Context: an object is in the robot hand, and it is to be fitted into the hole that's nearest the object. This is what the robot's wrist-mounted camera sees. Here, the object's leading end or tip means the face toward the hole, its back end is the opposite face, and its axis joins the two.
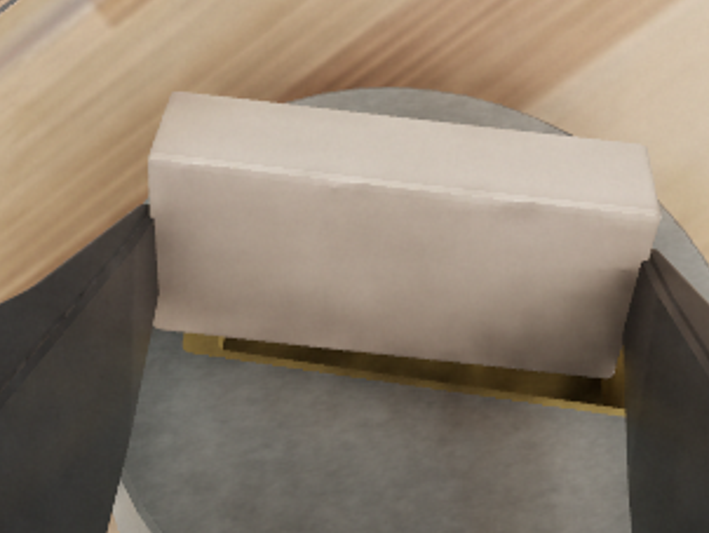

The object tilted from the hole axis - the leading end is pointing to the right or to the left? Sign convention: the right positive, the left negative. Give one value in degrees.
7
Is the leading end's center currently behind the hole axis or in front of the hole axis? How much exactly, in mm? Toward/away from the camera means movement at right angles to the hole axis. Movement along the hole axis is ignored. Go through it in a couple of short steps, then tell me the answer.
Leading end at x=384, y=318, hole at x=432, y=334
Gap along the axis ≈ 11.7 mm
Pushed straight in, it lands at x=372, y=360
Its miss has a component of 45.1 px toward the viewer
Scale that way ≈ 6.19 px/mm
Offset = 45.1 / 6.19 = 7.3 mm
So: 7.3 mm in front
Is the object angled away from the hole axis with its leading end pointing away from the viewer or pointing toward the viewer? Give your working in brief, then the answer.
Leading end at x=384, y=318
20 mm back along its center line: x=399, y=203
If it were straight, that would be at x=409, y=234
The difference has a component of 29.6 px away from the viewer
At about 6.7 px/mm, that's 29.6 / 6.7 = 4.4 mm
Its back end leans asin(4.4 / 20) = 13° that way, so its leading end points toward the viewer
So: toward
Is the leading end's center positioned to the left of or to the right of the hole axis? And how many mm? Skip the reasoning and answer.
6.9 mm left
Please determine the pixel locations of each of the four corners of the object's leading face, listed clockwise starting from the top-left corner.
x=173, y=258, x=603, y=306, x=613, y=384, x=151, y=332
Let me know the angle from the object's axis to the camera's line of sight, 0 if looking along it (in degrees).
45
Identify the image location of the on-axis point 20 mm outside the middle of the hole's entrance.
x=460, y=258
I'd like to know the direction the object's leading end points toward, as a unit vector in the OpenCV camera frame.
[-0.08, 0.81, 0.58]
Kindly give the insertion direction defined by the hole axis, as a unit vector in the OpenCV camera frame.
[-0.13, 0.63, 0.76]
